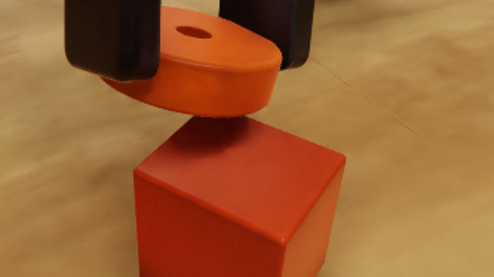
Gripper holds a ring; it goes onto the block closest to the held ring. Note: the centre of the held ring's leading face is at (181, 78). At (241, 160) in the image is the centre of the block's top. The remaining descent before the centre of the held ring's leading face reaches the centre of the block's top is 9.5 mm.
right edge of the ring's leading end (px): (269, 97)
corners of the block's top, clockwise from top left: (129, 169), (208, 99), (349, 152), (285, 244)
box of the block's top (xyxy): [129, 99, 349, 244]
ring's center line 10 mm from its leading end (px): (191, 31)
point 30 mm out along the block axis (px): (251, 21)
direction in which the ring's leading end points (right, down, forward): [-0.20, 0.90, 0.40]
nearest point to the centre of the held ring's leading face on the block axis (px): (244, 121)
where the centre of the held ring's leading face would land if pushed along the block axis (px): (181, 115)
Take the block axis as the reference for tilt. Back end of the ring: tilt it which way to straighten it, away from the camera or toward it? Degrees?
Toward the camera, 13°
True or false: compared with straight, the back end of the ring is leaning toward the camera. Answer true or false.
false
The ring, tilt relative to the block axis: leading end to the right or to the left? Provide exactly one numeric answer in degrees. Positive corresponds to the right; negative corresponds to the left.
-11
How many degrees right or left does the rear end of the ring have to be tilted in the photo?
11° left.
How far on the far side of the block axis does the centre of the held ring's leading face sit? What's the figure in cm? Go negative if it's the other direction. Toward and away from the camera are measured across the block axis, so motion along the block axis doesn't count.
1.4
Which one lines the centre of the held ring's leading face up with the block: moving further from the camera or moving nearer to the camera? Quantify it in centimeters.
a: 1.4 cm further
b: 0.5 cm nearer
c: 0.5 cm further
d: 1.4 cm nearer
d
